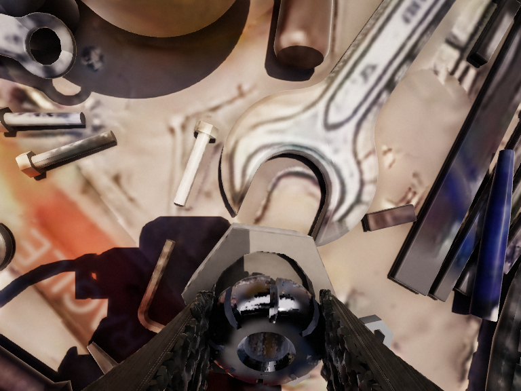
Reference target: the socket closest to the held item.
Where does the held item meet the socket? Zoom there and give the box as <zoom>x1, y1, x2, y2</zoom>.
<zoom>140, 170, 350, 380</zoom>
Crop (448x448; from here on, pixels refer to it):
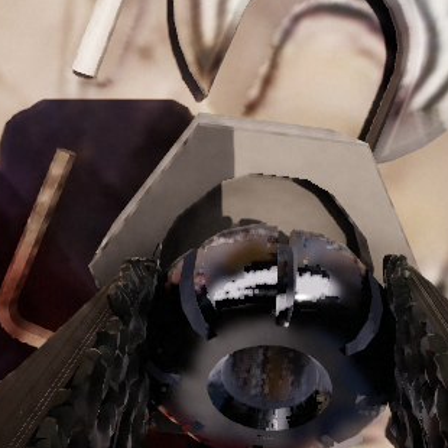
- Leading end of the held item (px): (270, 304)
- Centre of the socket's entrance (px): (265, 284)
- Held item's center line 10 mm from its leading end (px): (269, 356)
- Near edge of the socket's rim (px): (232, 177)
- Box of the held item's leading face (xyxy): [165, 218, 379, 378]
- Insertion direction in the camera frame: [-0.10, 0.04, 0.99]
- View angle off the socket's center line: 20 degrees
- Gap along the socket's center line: 9.3 mm
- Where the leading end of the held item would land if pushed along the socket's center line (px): (264, 285)
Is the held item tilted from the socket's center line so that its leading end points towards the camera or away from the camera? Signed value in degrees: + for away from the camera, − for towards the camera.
-23
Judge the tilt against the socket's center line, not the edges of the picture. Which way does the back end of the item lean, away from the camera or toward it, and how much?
Away from the camera, 23 degrees.
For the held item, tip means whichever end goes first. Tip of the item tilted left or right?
Right
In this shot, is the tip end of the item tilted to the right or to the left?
It's tilted to the right.
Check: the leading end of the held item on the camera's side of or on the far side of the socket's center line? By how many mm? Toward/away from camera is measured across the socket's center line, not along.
0.0 mm
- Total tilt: 27 degrees
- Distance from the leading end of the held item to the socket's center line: 0.1 mm
